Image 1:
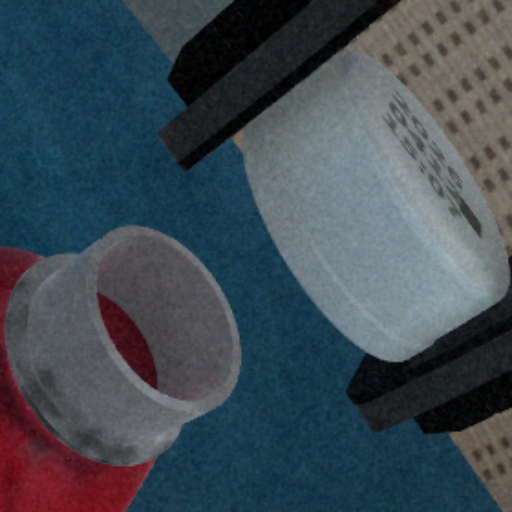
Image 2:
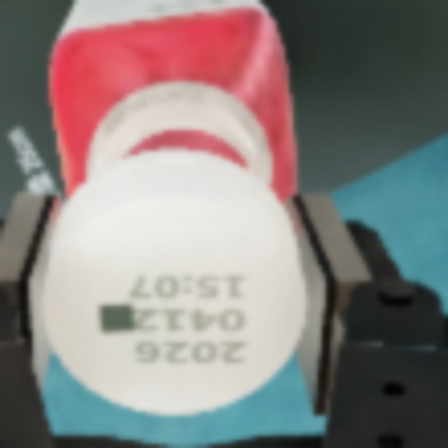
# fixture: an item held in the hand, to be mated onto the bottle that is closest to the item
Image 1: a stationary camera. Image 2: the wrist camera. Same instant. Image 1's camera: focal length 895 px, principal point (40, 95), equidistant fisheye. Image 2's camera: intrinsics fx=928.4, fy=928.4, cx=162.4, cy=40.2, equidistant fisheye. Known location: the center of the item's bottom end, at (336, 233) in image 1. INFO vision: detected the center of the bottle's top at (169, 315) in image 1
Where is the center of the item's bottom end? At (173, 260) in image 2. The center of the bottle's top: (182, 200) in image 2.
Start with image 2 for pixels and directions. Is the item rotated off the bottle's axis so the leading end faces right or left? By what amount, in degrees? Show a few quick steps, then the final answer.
Leading end at (173, 260)
10 mm back along its center line: (174, 293)
If it were straight, that would be at (174, 287)
The difference has a component of 0.8 px left
At about 6.51 px/mm, that's 0.8 / 6.51 = 0.1 mm
Its tail end leans asin(0.1 / 10) = 1° that way, so its leading end points right
Final answer: Right, 1 degree
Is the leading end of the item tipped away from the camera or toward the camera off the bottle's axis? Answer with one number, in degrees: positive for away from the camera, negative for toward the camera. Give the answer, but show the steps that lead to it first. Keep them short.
If it were straight, the item would be seen about 25° from end-on
It's seen about 31° from end-on
Its tail end leans 31 - 25 = 6° away from the camera, so its leading end points toward the camera
Final answer: -6
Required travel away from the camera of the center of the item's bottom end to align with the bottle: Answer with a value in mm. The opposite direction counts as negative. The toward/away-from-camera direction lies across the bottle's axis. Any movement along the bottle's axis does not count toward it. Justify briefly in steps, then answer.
Image 2: leading end at (173, 260), bottle at (182, 200)
Image 1: leading end at (336, 233), bottle at (169, 315)
Let g be the gap along the axis, d the offset away from image 2's camera, and s the offset to the right in image 2
s ≈ -2.4 mm
In image 2 it looks 9.7 mm out along the axis: 0.37 g + 0.93 d + 0.02 s = 9.7
In image 1 it looks 25.5 mm out along the axis: 0.79 g + 0.6 d - 0.13 s = 25.5
Solving: g = 34.3 mm, d = -3.2 mm
Final answer: 3.2
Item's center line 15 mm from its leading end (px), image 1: (423, 174)
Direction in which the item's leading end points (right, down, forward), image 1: [-0.64, 0.58, 0.50]
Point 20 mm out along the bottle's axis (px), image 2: (185, 240)
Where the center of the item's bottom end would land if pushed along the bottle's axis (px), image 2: (169, 186)
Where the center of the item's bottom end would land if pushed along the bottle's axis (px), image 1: (170, 335)
